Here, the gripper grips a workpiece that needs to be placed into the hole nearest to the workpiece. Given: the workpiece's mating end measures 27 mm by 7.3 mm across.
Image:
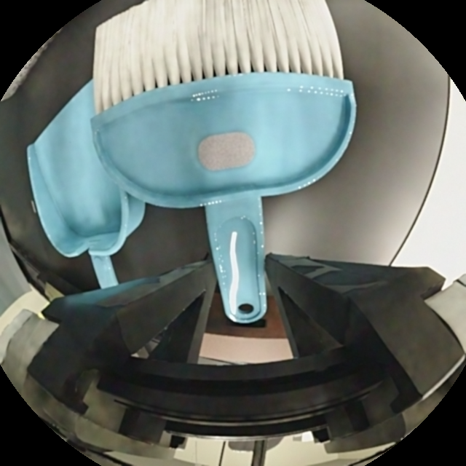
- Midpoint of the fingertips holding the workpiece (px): [239, 259]
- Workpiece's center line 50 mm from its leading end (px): [240, 262]
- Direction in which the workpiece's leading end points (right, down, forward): [0.10, 0.90, 0.43]
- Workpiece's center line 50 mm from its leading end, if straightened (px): [243, 266]
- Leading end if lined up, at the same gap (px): [246, 317]
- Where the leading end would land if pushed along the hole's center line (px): [246, 324]

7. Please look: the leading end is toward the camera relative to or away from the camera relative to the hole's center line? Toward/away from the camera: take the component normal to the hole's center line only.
Toward

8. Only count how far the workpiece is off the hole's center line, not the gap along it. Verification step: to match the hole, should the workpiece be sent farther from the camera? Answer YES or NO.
YES

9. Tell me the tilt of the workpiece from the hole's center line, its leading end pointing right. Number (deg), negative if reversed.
1

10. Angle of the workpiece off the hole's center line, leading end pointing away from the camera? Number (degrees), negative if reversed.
-4

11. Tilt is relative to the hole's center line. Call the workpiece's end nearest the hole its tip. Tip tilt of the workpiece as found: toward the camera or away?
As found, the tip is tilted 4° toward the camera.

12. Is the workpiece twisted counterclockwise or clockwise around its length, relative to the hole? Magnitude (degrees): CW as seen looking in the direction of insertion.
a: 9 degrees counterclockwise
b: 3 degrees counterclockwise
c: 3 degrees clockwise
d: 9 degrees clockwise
a

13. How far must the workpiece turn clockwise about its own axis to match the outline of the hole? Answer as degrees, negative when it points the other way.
9
